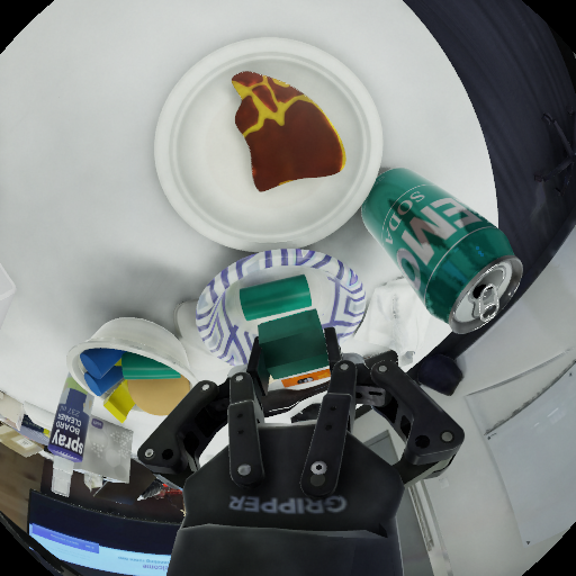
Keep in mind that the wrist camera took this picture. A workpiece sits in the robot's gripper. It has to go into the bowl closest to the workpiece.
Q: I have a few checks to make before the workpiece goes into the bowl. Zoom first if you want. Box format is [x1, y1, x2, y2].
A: [170, 70, 470, 370]
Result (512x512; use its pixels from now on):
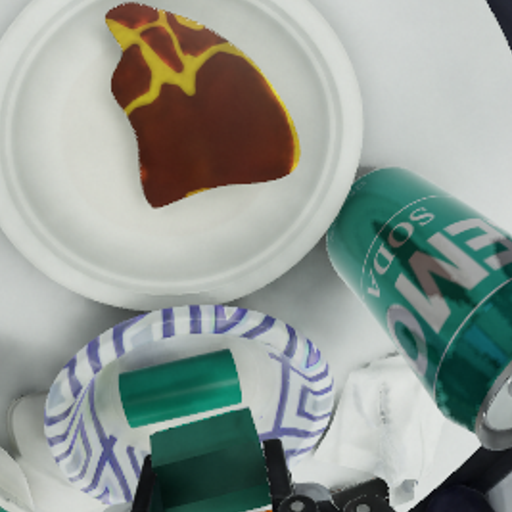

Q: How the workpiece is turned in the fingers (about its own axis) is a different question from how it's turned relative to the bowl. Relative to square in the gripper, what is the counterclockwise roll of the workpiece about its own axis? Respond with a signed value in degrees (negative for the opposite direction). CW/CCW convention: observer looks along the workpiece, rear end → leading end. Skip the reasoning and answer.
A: +4

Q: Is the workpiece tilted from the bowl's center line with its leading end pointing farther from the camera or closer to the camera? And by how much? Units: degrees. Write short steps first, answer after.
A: If it were straight, the workpiece would be seen about 49° from end-on
It's seen about 49° from end-on
Its rear end leans 49 - 49 = 0°
Answer: 0 degrees

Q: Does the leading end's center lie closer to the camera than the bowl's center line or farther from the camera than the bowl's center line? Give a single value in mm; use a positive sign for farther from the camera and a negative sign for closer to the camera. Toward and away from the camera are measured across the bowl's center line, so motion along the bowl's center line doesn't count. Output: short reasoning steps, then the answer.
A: Leading end at [206, 430], bowl at [195, 436]
Gap along the axis ≈ 22.3 mm
Pushed straight in, it lands at [198, 395]
Its miss has a component of 39.5 px closer to the camera
Scale that way ≈ 1.39 px/mm
Offset = 39.5 / 1.39 = 28.4 mm
Answer: -28.4

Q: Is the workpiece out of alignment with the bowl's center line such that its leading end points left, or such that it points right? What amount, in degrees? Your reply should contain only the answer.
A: 1 degree right

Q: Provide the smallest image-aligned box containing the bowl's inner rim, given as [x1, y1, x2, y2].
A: [68, 334, 315, 503]

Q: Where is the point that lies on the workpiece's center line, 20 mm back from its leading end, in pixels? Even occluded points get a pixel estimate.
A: [214, 467]

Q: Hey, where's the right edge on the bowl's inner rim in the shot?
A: [316, 409]

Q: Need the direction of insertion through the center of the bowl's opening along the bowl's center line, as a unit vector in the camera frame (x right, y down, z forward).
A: [-0.15, -0.65, 0.75]

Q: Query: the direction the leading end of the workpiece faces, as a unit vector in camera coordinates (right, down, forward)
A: [-0.14, -0.64, 0.75]

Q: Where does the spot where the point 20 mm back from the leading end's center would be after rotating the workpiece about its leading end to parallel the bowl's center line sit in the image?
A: [214, 467]
